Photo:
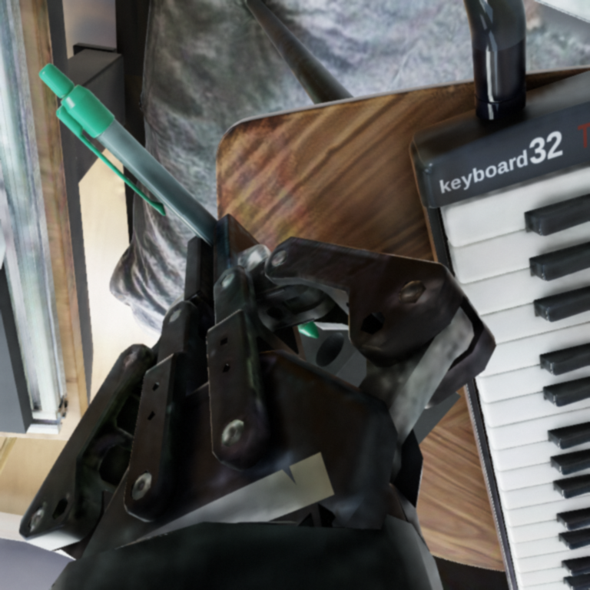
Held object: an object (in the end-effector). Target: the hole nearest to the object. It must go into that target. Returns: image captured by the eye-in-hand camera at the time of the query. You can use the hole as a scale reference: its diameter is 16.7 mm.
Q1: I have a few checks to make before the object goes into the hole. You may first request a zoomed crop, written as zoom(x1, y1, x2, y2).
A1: zoom(270, 300, 370, 400)
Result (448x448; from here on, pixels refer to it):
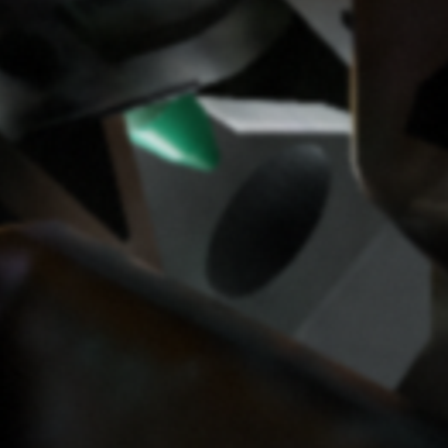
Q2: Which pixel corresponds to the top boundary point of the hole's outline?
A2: (318, 148)
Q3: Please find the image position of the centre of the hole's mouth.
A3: (267, 220)
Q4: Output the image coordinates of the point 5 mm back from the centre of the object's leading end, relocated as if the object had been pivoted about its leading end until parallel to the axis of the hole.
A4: (175, 135)
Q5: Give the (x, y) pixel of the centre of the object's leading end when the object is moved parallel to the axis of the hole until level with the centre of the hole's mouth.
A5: (236, 180)
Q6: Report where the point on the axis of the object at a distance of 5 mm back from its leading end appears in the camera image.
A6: (184, 133)
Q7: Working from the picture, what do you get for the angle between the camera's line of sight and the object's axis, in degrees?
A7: 51°
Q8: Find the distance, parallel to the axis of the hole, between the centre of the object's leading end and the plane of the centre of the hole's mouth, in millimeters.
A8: 3 mm
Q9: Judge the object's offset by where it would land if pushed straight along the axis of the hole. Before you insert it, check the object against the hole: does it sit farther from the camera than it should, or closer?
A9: Farther
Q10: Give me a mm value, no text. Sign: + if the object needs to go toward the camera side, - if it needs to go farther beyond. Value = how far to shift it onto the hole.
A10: 10
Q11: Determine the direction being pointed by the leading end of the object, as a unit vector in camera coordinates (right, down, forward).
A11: [0.58, 0.59, 0.55]
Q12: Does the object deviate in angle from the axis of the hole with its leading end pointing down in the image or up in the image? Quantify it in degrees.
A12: Down, 6°
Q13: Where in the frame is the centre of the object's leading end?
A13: (213, 162)
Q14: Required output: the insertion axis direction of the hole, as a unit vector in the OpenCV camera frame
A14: [0.74, 0.56, 0.38]
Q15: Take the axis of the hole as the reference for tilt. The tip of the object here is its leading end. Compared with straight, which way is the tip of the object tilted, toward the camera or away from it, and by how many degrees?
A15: Away from the camera, 12°
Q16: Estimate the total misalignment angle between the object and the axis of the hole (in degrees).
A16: 13°
